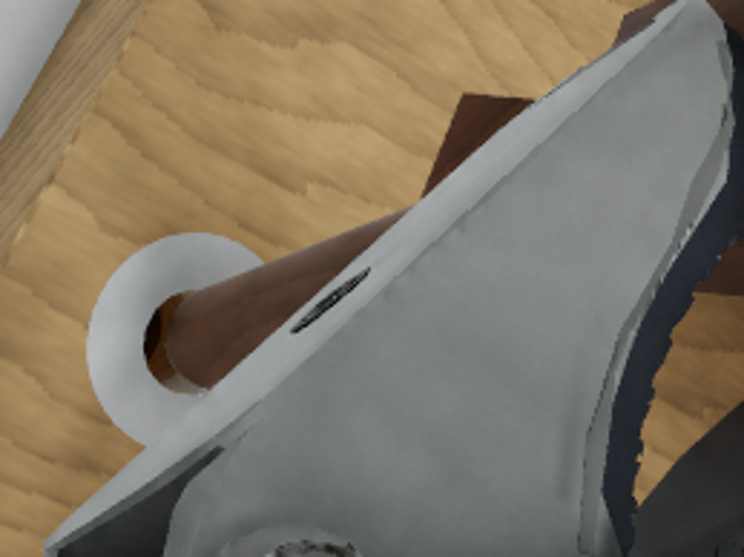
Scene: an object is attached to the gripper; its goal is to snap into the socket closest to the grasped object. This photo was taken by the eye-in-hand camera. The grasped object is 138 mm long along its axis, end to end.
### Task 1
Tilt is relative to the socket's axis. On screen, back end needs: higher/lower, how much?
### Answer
Lower, 10.8°
